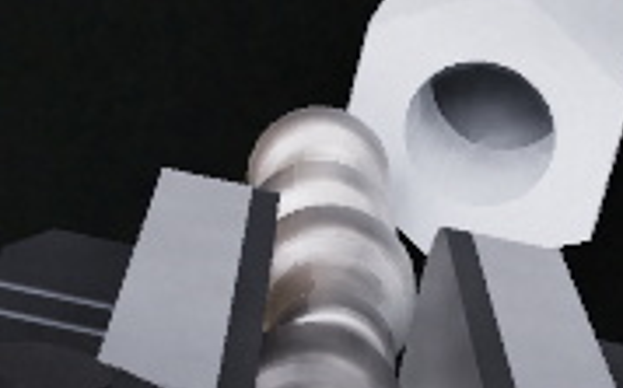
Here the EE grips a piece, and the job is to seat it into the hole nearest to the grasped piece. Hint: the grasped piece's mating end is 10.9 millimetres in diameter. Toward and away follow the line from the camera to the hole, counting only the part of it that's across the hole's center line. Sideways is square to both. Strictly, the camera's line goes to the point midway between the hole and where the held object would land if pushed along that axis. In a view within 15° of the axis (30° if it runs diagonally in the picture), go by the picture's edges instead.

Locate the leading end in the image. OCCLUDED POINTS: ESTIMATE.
(319, 173)

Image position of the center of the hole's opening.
(479, 134)

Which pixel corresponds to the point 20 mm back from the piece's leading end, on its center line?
(318, 249)

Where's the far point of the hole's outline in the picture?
(445, 197)

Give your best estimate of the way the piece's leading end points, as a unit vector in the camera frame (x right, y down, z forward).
[-0.03, -0.20, 0.98]

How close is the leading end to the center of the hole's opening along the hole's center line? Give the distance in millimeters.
2.8 mm

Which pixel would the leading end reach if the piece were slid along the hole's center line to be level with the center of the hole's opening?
(326, 162)

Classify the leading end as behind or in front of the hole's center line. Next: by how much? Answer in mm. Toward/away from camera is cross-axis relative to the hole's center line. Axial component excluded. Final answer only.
8.0 mm behind

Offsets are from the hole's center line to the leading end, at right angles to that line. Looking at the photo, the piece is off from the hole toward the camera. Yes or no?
No

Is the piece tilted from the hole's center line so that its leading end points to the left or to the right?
Left

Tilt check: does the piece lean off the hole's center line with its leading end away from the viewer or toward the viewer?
Away

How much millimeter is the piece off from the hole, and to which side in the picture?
9.5 mm to the left

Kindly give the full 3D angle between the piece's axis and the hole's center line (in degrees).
12.5
